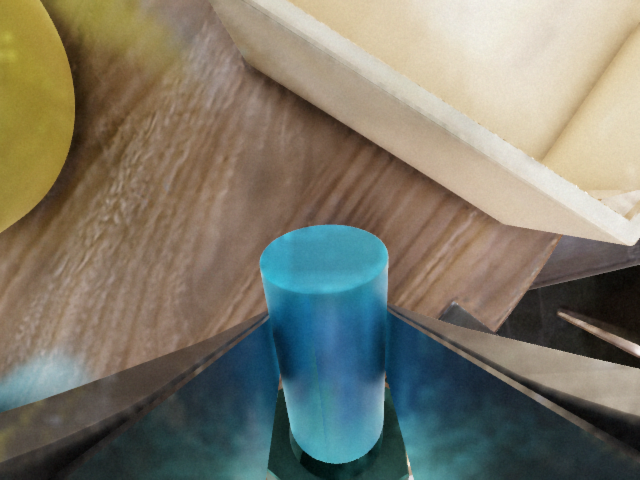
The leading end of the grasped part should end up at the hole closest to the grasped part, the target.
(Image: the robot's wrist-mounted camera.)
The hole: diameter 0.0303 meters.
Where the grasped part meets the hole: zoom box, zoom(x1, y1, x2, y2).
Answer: zoom(240, 180, 540, 480)
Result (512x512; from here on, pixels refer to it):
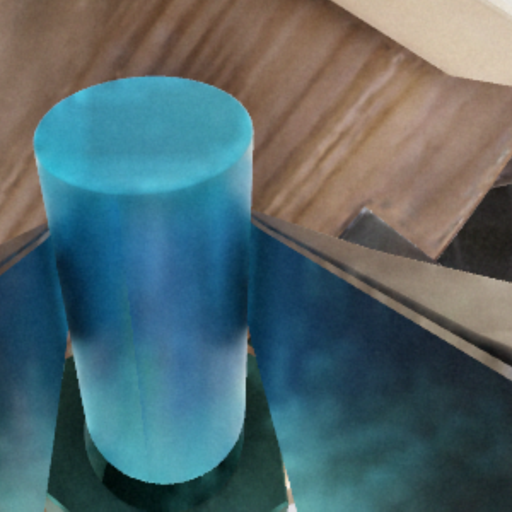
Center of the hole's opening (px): (163, 421)
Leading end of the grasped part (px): (164, 400)
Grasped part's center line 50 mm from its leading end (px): (146, 181)
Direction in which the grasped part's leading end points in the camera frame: [0.07, 0.88, 0.48]
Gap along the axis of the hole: 0.67 cm
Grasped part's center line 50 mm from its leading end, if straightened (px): (142, 198)
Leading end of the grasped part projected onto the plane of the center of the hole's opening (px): (166, 419)
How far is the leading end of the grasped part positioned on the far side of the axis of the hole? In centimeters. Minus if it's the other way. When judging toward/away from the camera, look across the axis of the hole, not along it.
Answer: 0.01
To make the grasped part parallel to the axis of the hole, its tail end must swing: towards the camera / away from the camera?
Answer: Towards
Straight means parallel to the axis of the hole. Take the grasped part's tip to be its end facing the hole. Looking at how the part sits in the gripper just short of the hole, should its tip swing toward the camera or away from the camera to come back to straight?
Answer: Its tip should swing 4° away from the camera.
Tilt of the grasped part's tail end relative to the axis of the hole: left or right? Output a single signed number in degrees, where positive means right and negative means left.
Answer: 1
